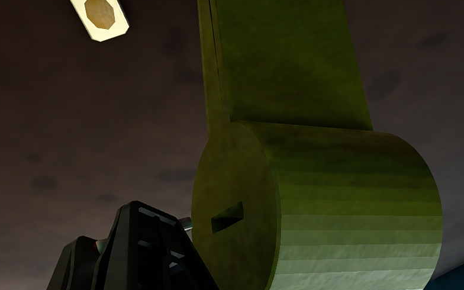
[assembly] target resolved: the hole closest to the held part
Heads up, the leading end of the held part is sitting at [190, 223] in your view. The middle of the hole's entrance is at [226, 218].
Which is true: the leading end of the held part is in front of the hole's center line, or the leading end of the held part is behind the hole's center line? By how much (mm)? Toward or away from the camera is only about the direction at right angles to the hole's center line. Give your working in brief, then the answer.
Leading end at [190, 223], hole at [226, 218]
Gap along the axis ≈ 7.2 mm
Pushed straight in, it lands at [222, 223]
Its miss has a component of 3.7 px away from the viewer
Scale that way ≈ 2.11 px/mm
Offset = 3.7 / 2.11 = 1.8 mm
Final answer: Behind, 1.8 mm
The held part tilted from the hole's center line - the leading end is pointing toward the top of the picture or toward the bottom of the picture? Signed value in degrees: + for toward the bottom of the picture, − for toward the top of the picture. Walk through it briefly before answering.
Leading end at [190, 223]
20 mm back along its center line: [95, 249]
If it were straight, that would be at [90, 223]
The difference has a component of 25.9 px toward the bottom of the picture
At about 5.44 px/mm, that's 25.9 / 5.44 = 4.8 mm
Its rear end leans asin(4.8 / 20) = 14° that way, so its leading end points toward the top of the picture
Final answer: -14
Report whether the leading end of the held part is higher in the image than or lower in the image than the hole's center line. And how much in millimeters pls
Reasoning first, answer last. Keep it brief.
Leading end at [190, 223], hole at [226, 218]
Gap along the axis ≈ 7.2 mm
Pushed straight in, it lands at [222, 223]
Its miss has a component of 5.1 px toward the bottom of the picture
Scale that way ≈ 4.93 px/mm
Offset = 5.1 / 4.93 = 1.0 mm
Final answer: Lower, 1.0 mm
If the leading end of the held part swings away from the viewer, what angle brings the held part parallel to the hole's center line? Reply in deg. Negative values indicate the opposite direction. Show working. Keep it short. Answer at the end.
If it were straight, the held part would be seen about 69° from end-on
It's seen about 65° from end-on
Its rear end leans 69 - 65 = 4° toward the viewer, so its leading end points away from the viewer
Final answer: -4
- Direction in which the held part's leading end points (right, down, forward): [0.88, -0.19, 0.43]
